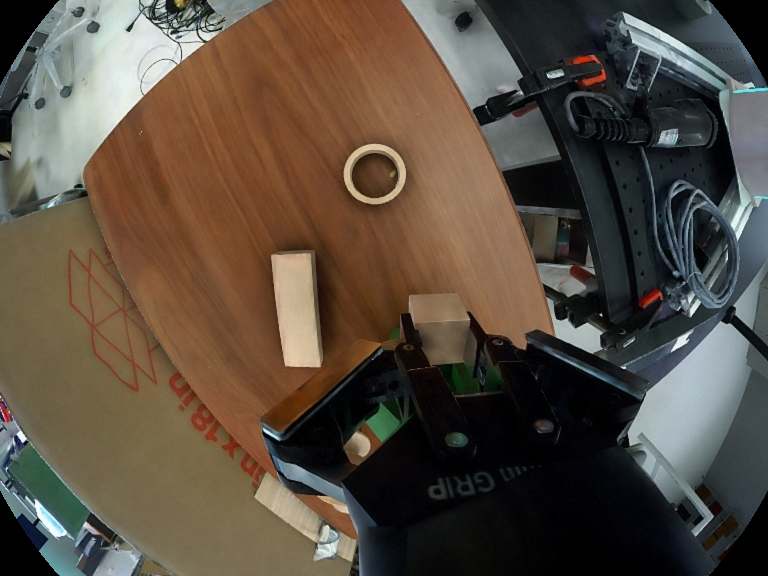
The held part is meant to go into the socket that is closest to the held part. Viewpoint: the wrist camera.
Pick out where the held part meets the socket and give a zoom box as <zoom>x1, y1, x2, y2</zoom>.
<zoom>340, 250, 520, 430</zoom>
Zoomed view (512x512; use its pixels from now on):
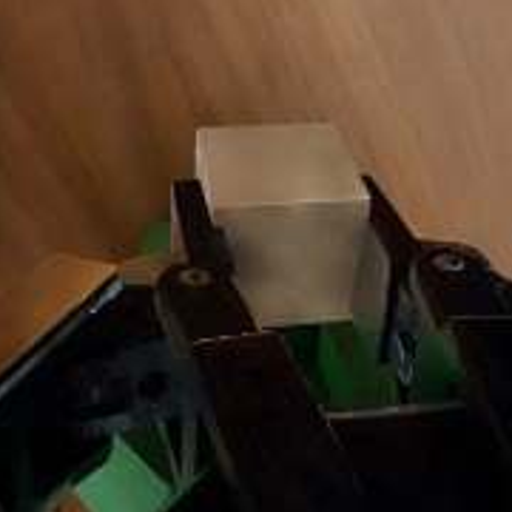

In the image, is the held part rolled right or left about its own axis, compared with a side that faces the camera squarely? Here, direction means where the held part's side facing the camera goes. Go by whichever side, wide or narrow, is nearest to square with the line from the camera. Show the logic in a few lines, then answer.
Across its leading end, its midline runs from (200, 284) to (334, 276)
Square to the camera, that would run from (200, 274) to (336, 285)
So it's rolled about 13° right
So: Right

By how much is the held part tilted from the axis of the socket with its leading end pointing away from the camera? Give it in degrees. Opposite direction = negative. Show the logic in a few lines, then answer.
Leading end at (268, 280)
20 mm back along its center line: (275, 198)
If it were straight, that would be at (274, 190)
The difference has a component of 6.7 px toward the camera
At about 1.97 px/mm, that's 6.7 / 1.97 = 3.4 mm
Its tail end leans asin(3.4 / 20) = 10° that way, so its leading end points away from the camera
So: 10

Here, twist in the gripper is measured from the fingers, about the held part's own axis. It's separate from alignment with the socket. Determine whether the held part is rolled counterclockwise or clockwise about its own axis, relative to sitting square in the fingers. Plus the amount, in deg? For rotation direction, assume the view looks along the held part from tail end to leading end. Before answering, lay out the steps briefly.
Across its leading end, its midline runs from (200, 284) to (334, 276)
Square in the fingers, that would run from (199, 284) to (334, 276)
So it's rolled about 0°
So: 0°

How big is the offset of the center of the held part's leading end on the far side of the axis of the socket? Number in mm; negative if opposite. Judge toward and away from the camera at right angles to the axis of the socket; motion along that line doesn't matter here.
7.9
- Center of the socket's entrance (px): (262, 361)
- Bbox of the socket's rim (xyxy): [176, 315, 359, 414]
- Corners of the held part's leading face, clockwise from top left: (192, 242), (319, 235), (352, 322), (208, 332)
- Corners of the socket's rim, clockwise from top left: (176, 321), (322, 315), (359, 405), (189, 414)
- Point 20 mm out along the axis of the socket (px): (268, 275)
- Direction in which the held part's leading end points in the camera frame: [0.02, 0.89, 0.45]
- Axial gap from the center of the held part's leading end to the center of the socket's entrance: 14.6 mm
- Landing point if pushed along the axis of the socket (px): (263, 340)
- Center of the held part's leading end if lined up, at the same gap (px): (267, 299)
